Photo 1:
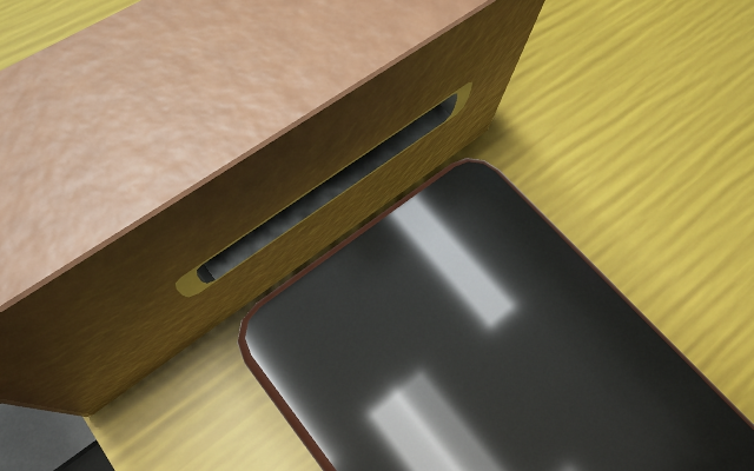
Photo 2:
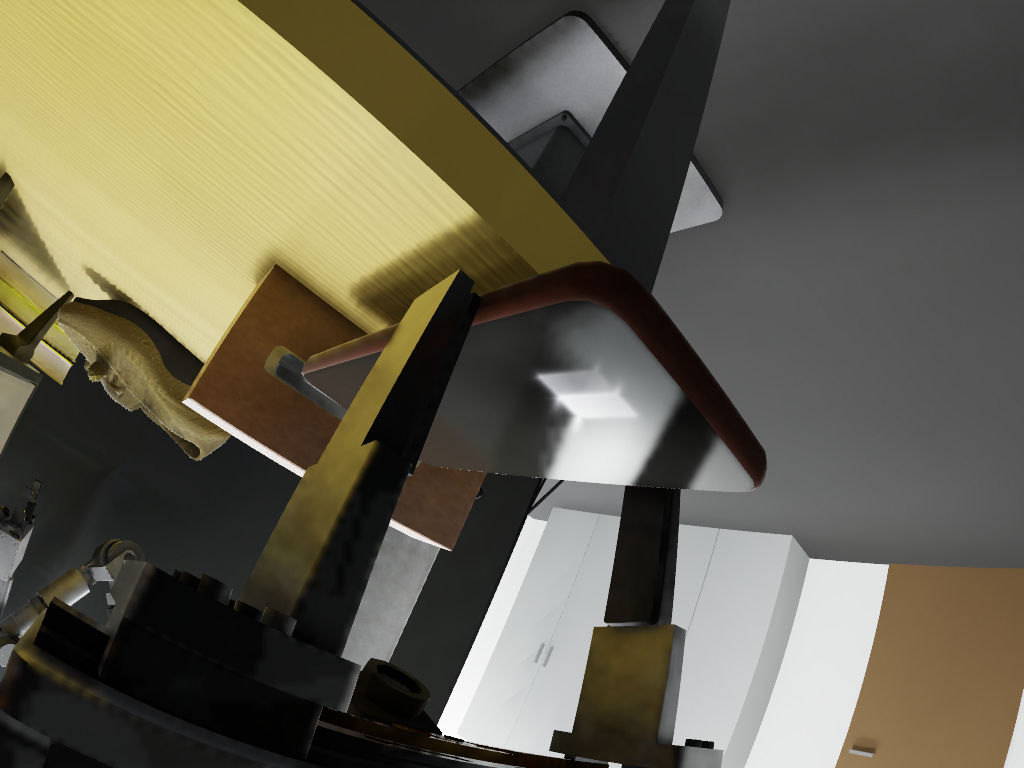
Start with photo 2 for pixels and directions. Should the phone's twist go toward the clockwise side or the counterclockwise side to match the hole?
counterclockwise
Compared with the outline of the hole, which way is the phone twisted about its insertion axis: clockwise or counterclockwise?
It's twisted clockwise.
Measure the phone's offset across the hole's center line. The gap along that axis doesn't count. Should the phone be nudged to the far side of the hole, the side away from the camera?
No
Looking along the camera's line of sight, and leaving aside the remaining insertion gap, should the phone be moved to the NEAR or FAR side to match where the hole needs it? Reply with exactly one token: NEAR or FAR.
NEAR
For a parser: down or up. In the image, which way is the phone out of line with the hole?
down
